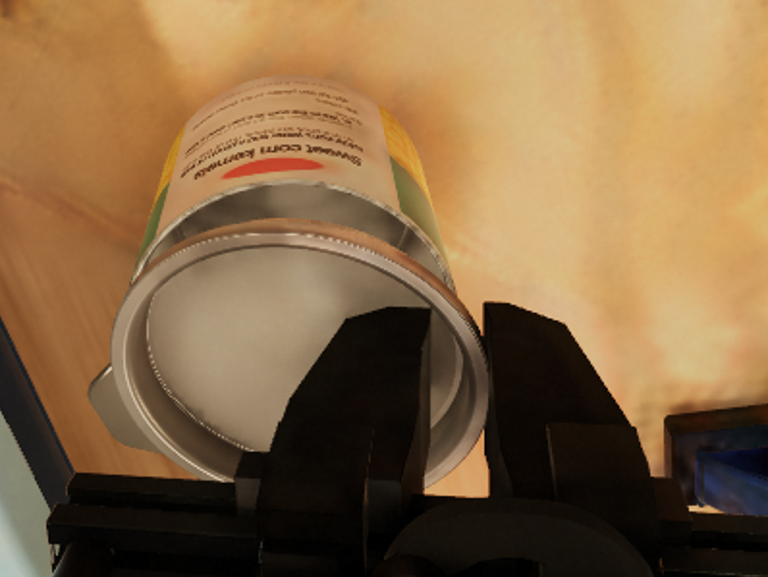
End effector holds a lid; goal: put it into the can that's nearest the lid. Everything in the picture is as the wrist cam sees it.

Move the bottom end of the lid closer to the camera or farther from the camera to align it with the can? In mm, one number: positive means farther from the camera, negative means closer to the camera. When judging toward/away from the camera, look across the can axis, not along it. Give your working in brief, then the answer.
Leading end at (303, 346), can at (292, 329)
Gap along the axis ≈ 9.7 mm
Pushed straight in, it lands at (303, 314)
Its miss has a component of 14.9 px closer to the camera
Scale that way ≈ 4.76 px/mm
Offset = 14.9 / 4.76 = 3.1 mm
Final answer: 3.1

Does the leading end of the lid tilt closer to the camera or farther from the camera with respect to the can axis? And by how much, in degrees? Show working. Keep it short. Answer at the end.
If it were straight, the lid would be seen about 35° from end-on
It's seen about 44° from end-on
Its tail end leans 44 - 35 = 9° farther from the camera, so its leading end points closer to the camera
Final answer: 9 deg closer

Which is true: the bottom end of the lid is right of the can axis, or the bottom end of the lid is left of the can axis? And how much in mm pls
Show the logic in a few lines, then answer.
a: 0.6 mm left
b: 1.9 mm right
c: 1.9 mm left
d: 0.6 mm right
Leading end at (303, 346), can at (292, 329)
Gap along the axis ≈ 9.7 mm
Pushed straight in, it lands at (303, 314)
Its miss has a component of 10.8 px right
Scale that way ≈ 5.6 px/mm
Offset = 10.8 / 5.6 = 1.9 mm
Final answer: b

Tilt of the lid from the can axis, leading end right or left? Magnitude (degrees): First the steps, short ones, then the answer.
Leading end at (303, 346)
10 mm back along its center line: (294, 390)
If it were straight, that would be at (303, 383)
The difference has a component of 8.9 px left
At about 6.25 px/mm, that's 8.9 / 6.25 = 1.4 mm
Its tail end leans asin(1.4 / 10) = 8° that way, so its leading end points right
Final answer: 8 deg right
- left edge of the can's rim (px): (131, 330)
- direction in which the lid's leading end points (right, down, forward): [0.14, -0.51, 0.85]
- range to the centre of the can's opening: 18.2 cm
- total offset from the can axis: 3.7 mm
